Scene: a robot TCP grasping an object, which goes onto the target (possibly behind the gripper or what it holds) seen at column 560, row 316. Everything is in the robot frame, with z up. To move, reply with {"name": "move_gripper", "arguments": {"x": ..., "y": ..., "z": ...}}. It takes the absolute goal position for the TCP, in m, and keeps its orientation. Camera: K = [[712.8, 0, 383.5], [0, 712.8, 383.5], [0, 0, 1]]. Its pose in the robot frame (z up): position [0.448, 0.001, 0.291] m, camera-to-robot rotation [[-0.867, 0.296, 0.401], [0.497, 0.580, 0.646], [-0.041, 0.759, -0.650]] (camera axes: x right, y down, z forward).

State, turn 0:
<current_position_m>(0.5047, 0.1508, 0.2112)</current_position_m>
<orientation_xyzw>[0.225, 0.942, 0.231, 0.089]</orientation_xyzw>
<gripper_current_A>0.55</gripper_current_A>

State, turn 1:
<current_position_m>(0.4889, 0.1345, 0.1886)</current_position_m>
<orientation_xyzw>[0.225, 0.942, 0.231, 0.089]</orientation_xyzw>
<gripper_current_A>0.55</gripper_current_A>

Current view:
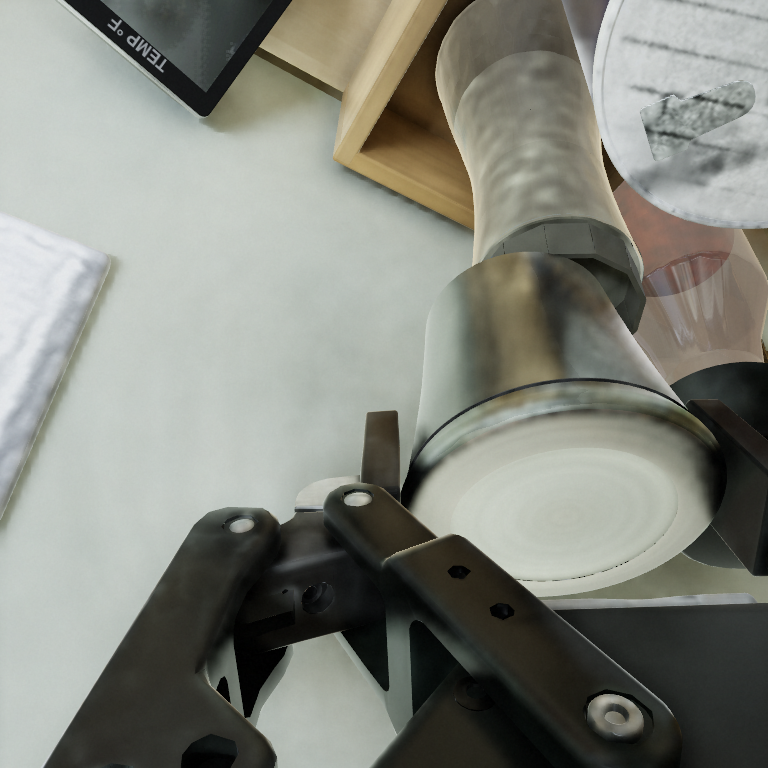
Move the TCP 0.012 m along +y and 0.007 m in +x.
{"name": "move_gripper", "arguments": {"x": 0.4959, "y": 0.1465, "z": 0.1886}}
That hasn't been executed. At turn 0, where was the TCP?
(0.5047, 0.1508, 0.2112)
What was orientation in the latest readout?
[0.225, 0.942, 0.231, 0.089]
